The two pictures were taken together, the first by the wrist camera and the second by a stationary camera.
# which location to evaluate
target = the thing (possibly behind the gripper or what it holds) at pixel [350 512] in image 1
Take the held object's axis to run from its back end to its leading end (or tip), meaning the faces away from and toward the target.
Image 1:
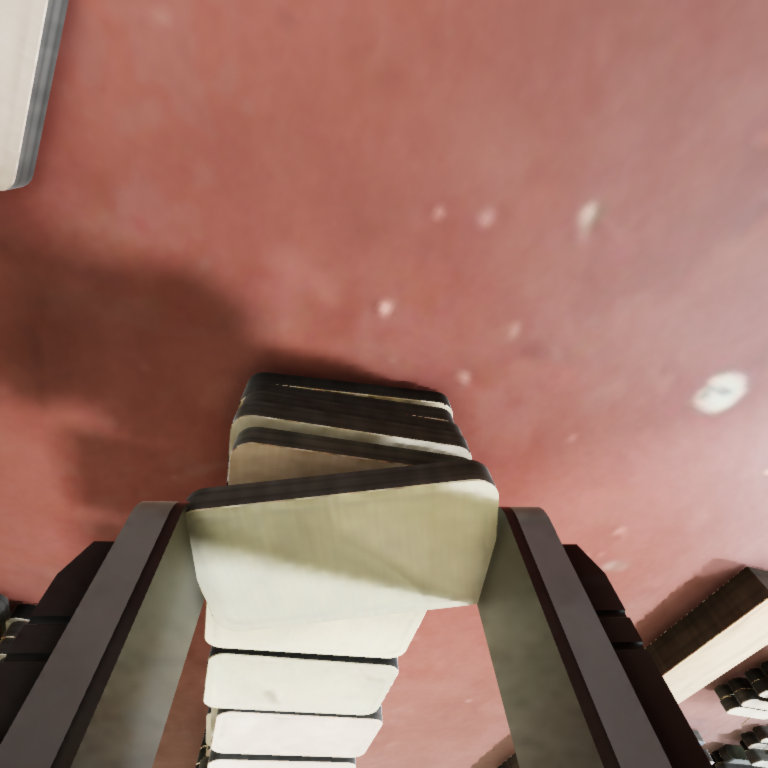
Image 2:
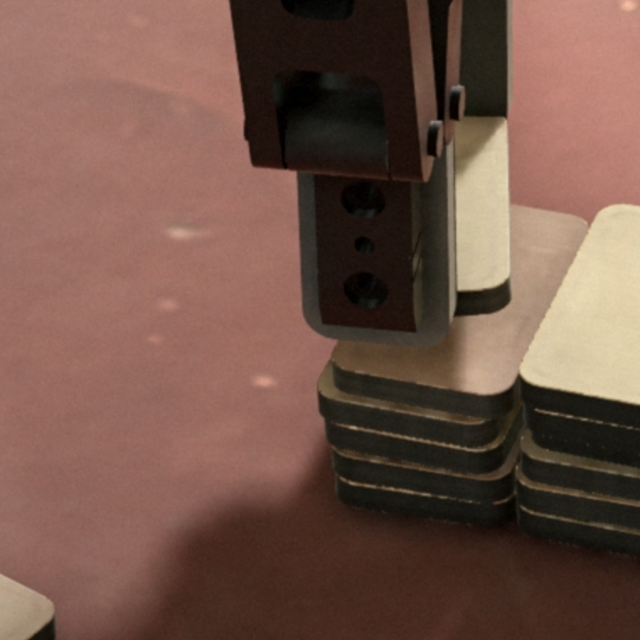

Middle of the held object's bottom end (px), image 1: [347, 539]
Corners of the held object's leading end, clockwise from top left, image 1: [178, 489], [490, 455], [485, 579], [227, 608]
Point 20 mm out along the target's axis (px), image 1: [349, 610]
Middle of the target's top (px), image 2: [462, 290]
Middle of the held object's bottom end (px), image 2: [416, 227]
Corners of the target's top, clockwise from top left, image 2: [421, 187], [598, 217], [506, 399], [321, 365]
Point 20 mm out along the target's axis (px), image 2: [460, 184]
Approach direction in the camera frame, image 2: [0.03, 0.82, 0.57]
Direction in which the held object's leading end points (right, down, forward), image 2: [0.10, 0.82, 0.56]
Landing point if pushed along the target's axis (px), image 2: [418, 289]
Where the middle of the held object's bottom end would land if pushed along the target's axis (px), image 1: [348, 487]
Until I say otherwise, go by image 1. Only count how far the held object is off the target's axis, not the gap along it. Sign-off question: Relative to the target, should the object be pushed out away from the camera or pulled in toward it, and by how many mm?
Out away from the camera, 6.7 mm
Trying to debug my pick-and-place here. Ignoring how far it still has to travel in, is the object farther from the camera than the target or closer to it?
Closer
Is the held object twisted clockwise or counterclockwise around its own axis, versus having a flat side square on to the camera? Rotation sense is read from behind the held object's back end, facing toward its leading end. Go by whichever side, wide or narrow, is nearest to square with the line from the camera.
Counterclockwise
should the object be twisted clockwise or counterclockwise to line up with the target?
clockwise
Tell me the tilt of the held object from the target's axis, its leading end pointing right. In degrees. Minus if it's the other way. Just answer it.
-0.3
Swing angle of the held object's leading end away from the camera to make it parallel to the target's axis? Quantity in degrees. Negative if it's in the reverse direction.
-3.7
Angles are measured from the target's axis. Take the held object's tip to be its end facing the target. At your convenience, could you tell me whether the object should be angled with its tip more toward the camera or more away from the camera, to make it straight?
Toward
